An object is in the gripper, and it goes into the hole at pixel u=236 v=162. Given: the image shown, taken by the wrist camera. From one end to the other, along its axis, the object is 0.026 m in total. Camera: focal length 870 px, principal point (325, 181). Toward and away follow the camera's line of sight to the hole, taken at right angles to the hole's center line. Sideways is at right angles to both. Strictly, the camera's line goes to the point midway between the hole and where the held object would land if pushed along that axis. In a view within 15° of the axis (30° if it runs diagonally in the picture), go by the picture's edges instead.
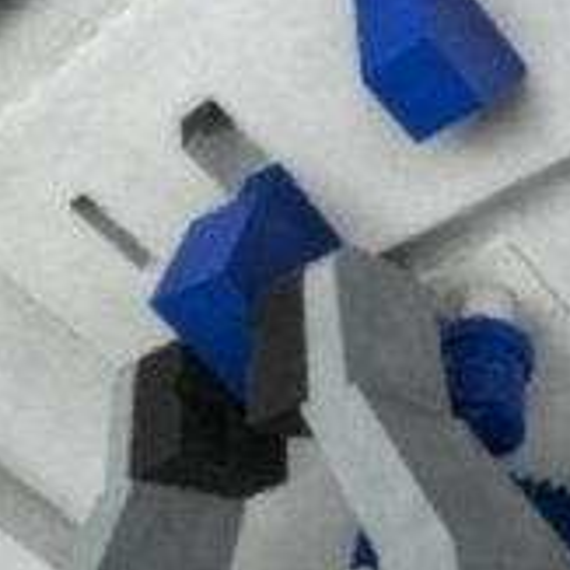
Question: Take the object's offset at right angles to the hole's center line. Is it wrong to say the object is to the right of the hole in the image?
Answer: No

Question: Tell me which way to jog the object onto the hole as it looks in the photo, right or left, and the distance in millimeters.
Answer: Left, 10 millimeters

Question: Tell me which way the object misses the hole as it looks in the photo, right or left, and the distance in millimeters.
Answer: Right, 10 millimeters

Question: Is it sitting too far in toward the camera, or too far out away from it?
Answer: Too far out away from it

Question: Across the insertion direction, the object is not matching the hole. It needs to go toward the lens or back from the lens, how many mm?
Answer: Toward the lens, 4 mm.

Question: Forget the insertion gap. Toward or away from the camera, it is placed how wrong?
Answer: Too far away from the camera
